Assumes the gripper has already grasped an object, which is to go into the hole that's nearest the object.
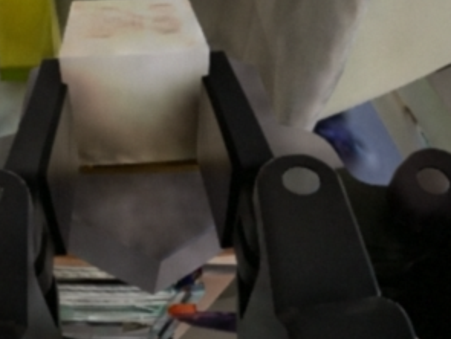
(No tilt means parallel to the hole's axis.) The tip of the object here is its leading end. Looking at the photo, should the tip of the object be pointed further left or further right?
It should be pointed further left.
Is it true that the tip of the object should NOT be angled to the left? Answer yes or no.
no
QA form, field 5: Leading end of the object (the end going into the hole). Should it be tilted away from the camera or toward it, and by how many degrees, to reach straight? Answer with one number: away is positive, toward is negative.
11°
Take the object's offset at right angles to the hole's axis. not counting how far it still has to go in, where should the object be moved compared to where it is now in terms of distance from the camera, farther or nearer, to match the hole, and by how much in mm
farther, 12.7 mm
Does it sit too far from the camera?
No.
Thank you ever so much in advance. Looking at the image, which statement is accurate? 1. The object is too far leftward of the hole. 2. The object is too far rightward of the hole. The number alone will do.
1
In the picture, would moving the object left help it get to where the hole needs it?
No
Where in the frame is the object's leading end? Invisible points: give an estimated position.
x=136, y=124
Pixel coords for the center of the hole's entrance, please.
x=149, y=118
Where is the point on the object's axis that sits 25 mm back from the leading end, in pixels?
x=132, y=34
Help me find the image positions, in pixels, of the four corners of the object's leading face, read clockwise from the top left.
x=82, y=95, x=185, y=89, x=203, y=159, x=75, y=166
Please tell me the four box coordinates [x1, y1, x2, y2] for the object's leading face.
[75, 89, 203, 166]
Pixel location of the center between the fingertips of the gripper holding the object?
x=135, y=89
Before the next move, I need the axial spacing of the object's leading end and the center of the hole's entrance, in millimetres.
11.9 mm
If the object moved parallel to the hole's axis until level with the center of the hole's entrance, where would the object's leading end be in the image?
x=135, y=152
